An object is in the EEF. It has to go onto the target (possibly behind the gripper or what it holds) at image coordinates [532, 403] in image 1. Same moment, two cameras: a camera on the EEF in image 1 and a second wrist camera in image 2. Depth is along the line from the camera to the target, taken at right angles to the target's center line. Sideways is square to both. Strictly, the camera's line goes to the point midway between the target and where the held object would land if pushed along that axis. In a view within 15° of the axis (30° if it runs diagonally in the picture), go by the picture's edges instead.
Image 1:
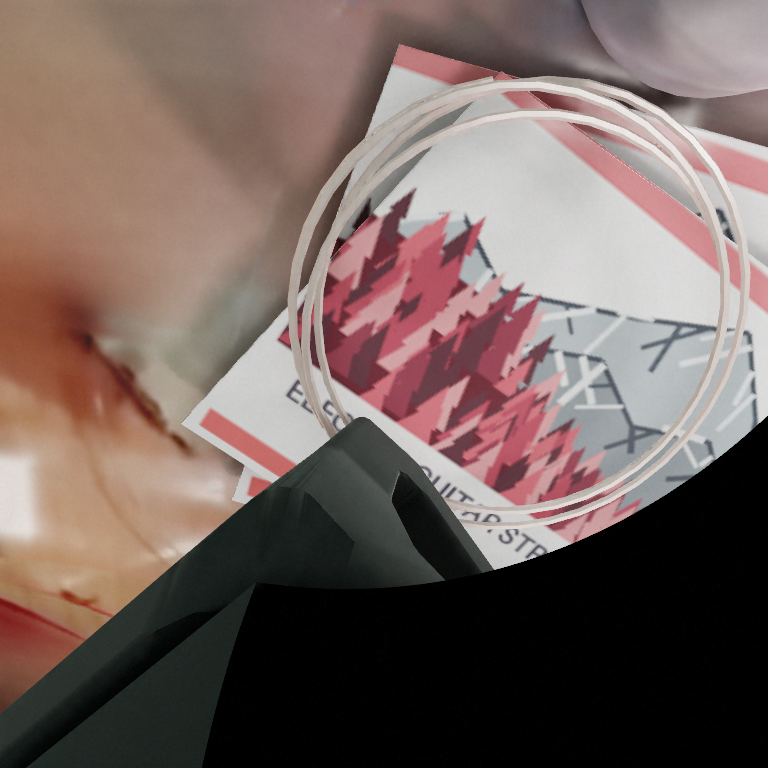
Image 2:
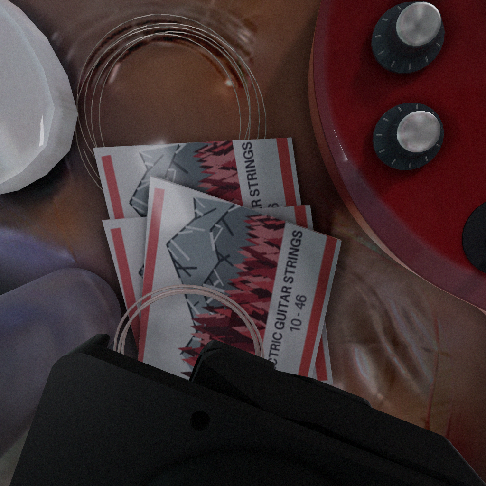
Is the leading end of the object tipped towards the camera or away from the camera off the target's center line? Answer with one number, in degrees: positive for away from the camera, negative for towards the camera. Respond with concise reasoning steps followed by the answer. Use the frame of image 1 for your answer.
If it were straight, the object would be seen about 17° from end-on
It's seen about 18° from end-on
Its back end leans 18 - 17 = 1° away from the camera, so its leading end points towards the camera
Answer: -1

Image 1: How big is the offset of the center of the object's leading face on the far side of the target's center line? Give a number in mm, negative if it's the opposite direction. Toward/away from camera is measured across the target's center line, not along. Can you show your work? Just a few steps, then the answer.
Image 1: leading end at [513, 319], target at [532, 403]
Image 2: leading end at [186, 357], target at [229, 301]
Let g be the gap along the axis, d the offset away from image 1's camera, and s the offset to the right in image 1
s ≈ 3.7 mm
In image 1 it looks -12.8 mm out along the axis: 0.41 g + 0.91 d - 0.03 s = -12.8
In image 2 it looks 30.8 mm out along the axis: 0.34 g - 0.91 d - 0.24 s = 30.8
Solving: g = 25.3 mm, d = -25.4 mm
Answer: -25.4
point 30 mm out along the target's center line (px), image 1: [565, 474]
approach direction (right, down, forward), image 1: [0.05, -0.35, 0.94]
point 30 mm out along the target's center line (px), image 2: [221, 323]
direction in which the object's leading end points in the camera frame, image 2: [0.09, -0.15, 0.98]
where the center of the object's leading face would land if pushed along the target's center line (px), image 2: [197, 335]
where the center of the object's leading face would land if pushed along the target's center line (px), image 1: [493, 287]

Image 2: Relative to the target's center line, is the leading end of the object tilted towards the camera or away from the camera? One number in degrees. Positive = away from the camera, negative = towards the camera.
1

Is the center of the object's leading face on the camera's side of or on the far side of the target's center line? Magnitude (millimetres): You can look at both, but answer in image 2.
24.2 mm to the far side

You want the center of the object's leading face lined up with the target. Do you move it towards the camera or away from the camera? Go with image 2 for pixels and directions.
towards
